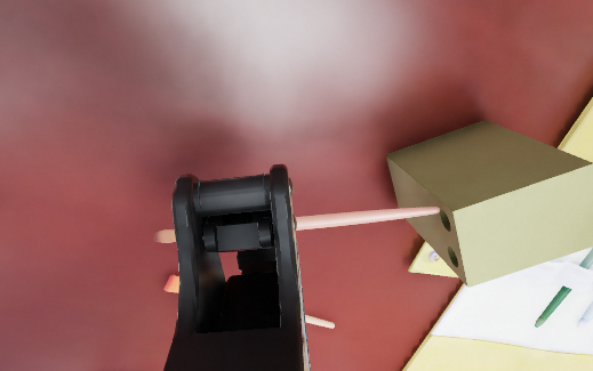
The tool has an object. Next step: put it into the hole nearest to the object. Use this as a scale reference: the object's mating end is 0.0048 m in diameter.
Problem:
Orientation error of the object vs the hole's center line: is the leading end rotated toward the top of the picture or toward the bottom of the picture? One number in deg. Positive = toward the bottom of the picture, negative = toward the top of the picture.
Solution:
14
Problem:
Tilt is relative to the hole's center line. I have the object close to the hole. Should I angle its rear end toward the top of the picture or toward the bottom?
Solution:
Bottom
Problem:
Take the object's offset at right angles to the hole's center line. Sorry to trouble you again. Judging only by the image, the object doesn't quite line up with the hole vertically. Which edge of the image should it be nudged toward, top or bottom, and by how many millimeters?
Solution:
Bottom, 4.5 mm
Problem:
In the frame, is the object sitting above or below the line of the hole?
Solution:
Above
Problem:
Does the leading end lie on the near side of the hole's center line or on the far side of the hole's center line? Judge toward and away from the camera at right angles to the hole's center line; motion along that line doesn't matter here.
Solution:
near side
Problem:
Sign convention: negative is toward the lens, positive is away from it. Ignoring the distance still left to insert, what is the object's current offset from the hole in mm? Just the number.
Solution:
-2.2
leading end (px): (438, 209)
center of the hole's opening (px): (445, 220)
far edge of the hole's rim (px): (442, 221)
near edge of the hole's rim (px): (448, 219)
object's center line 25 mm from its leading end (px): (370, 216)
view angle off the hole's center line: 74°
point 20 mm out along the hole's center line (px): (393, 238)
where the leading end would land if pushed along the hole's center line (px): (442, 208)
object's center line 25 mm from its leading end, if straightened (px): (374, 232)
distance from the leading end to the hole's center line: 5.0 mm
